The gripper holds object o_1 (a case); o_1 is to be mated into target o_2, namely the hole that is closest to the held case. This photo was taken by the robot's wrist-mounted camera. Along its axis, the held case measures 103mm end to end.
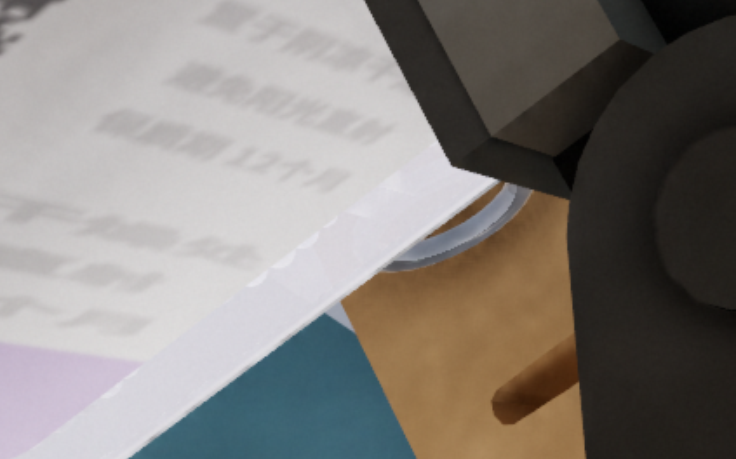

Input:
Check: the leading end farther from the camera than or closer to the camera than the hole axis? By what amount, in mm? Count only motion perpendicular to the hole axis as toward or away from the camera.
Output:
Farther, 6.7 mm

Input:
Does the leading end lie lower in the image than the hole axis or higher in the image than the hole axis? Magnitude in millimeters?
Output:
Higher, 7.6 mm

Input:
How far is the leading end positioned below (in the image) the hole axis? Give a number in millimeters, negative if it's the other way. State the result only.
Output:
-7.6

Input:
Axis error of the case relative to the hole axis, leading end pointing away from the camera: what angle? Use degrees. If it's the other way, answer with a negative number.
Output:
0

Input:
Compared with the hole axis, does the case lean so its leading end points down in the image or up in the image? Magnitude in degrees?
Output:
Down, 1°

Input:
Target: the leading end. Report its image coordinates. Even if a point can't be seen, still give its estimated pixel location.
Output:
[494, 224]

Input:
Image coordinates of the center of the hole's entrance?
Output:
[572, 359]

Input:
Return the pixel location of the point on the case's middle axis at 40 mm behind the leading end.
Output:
[101, 115]

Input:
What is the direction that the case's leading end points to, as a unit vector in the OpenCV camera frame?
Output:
[0.51, 0.17, 0.84]

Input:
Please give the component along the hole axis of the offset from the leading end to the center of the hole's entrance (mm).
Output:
1.8 mm

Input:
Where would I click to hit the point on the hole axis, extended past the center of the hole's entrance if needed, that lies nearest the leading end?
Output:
[559, 357]

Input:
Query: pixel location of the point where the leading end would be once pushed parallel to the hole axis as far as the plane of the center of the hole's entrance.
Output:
[507, 227]
